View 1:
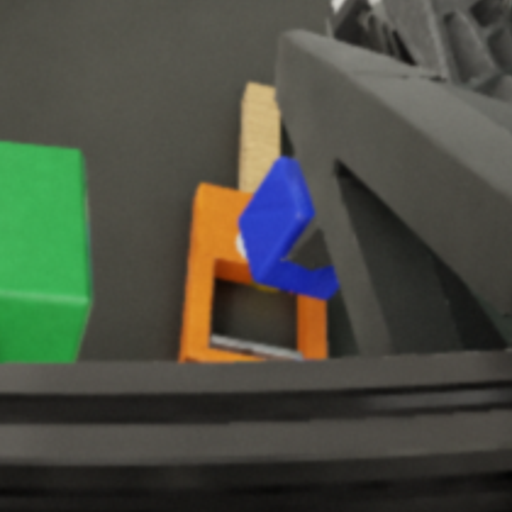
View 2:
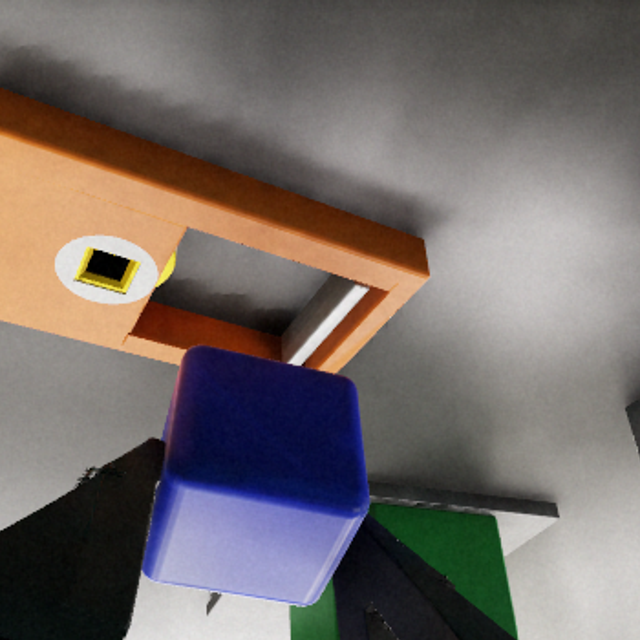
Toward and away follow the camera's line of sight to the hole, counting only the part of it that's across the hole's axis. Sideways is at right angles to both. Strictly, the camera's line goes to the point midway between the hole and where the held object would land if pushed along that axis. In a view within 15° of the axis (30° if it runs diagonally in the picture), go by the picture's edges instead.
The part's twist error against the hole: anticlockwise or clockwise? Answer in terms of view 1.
The twist error is anticlockwise.
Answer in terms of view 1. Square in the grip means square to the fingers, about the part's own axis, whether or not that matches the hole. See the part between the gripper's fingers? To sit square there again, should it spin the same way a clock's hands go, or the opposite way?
It should spin the same way as a clock's hands, by 10°.
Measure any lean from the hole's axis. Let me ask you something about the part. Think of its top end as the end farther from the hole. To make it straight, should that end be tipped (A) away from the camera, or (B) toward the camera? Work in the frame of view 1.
B
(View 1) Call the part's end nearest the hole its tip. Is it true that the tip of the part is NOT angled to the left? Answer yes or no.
no
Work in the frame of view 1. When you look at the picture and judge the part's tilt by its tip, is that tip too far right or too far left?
The tip is too far left.
